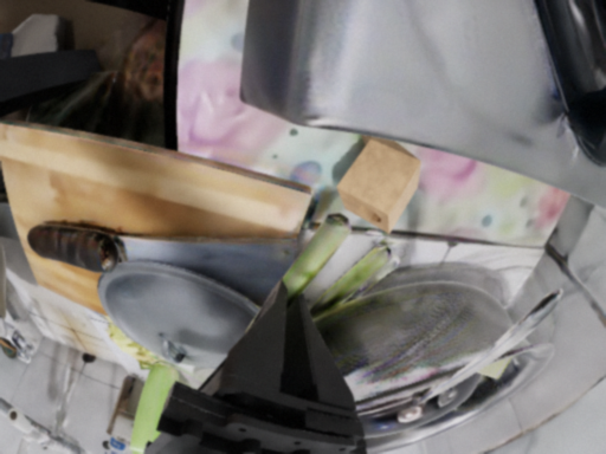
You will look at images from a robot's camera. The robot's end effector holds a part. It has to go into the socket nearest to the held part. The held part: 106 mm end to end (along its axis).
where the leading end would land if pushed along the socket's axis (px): [356, 199]
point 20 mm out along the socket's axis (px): [350, 241]
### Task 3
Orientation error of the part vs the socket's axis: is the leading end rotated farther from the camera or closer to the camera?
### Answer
closer
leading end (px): [344, 215]
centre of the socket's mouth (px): [369, 213]
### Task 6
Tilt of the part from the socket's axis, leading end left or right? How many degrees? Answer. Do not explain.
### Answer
1° right
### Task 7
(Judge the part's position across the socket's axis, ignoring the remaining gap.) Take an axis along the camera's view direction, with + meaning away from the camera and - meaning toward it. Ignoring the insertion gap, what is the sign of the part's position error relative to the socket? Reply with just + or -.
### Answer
-
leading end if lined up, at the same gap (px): [358, 230]
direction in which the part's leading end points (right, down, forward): [0.57, -0.81, -0.14]
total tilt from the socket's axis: 15°
